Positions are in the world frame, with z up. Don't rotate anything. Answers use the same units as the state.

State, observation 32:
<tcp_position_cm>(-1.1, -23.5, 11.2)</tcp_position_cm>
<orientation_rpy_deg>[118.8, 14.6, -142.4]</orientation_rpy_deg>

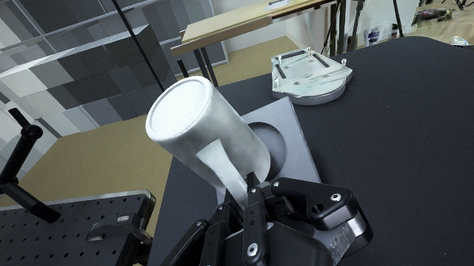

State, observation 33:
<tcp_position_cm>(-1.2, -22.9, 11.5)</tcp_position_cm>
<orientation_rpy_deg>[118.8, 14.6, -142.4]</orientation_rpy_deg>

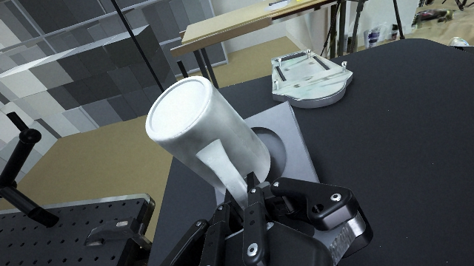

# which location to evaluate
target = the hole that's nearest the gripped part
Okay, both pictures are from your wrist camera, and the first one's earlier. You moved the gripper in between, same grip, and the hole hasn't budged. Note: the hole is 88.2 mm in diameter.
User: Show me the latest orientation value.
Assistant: [118.8, 14.6, -142.4]
